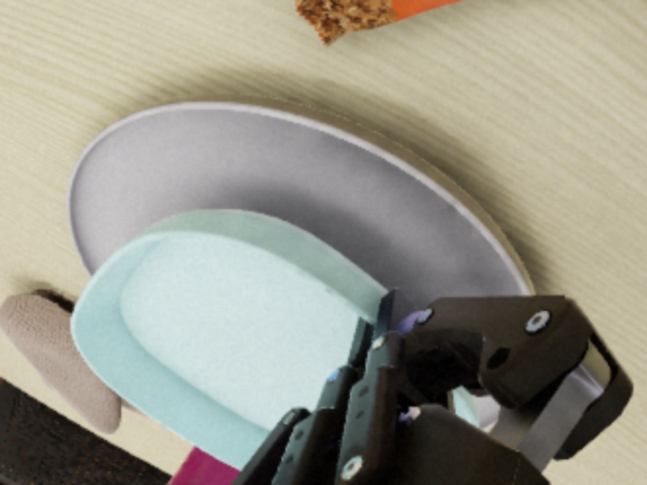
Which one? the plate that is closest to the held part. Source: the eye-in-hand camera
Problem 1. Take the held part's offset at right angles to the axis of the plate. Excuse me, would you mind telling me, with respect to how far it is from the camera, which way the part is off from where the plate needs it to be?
Too near the camera

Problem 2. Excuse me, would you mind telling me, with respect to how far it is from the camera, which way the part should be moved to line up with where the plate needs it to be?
Farther from the camera

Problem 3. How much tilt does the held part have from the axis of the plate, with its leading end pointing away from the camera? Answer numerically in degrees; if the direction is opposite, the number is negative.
5

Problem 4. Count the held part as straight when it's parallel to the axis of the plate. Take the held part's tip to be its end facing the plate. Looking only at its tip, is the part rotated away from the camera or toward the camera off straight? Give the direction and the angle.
Away from the camera, 5°

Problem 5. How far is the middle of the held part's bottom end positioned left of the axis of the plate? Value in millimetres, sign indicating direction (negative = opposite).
-3.7

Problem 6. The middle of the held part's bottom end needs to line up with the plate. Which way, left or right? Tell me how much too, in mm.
left, 3.7 mm

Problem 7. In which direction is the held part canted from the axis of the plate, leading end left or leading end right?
left

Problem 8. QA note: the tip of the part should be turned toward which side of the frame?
Right
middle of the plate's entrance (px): [280, 324]
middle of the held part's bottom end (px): [276, 348]
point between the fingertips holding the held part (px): [395, 319]
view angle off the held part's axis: 58°
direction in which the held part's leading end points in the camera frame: [0.32, -0.71, 0.62]
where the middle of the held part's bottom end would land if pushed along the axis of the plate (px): [289, 322]
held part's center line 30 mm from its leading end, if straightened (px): [252, 399]
